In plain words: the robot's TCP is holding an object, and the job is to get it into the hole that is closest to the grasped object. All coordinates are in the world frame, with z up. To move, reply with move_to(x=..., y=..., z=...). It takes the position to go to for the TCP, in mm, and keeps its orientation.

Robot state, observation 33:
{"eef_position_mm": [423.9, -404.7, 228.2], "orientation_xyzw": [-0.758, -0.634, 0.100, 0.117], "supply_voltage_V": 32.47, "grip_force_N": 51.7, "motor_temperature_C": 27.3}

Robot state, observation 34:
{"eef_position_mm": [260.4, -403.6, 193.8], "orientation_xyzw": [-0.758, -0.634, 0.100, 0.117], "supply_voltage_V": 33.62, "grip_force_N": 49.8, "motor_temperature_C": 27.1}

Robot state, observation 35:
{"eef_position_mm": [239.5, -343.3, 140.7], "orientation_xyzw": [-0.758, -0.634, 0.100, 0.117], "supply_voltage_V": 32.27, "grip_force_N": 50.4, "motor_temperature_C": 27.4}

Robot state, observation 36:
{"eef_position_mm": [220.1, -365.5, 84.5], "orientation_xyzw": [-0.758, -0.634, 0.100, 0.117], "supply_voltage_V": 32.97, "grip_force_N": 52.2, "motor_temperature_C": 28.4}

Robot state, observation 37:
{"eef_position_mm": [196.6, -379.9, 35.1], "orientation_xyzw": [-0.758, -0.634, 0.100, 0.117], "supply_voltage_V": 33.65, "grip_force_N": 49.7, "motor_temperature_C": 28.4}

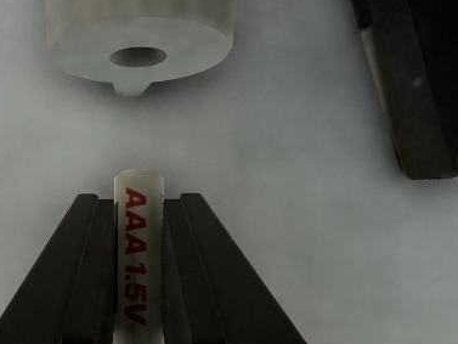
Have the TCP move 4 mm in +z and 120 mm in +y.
move_to(x=196.6, y=-259.9, z=39.1)
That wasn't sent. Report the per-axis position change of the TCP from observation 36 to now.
[-23.5, -14.4, -49.4]
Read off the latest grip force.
49.7 N
